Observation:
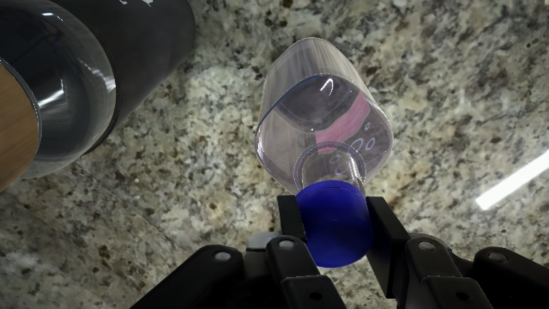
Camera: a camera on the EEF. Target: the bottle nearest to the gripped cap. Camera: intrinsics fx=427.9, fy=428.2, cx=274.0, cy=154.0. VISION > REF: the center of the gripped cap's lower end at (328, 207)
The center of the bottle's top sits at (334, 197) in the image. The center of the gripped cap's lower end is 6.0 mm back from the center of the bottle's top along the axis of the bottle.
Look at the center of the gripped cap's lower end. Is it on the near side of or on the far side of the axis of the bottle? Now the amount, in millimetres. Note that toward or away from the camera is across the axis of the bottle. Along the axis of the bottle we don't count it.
far side, 0.4 mm

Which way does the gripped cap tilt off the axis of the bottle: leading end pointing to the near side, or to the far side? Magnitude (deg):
near side, 15°

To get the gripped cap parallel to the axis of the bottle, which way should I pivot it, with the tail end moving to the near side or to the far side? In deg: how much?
near side, 15°

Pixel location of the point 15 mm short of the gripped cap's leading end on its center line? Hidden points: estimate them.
(333, 237)

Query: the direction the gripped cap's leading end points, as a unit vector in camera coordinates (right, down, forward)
[-0.03, -0.63, 0.77]

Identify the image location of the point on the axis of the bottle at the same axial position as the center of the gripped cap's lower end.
(336, 205)

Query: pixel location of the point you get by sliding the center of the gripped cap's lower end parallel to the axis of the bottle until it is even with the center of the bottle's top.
(326, 199)

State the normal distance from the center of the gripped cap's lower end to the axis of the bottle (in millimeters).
3.3 mm
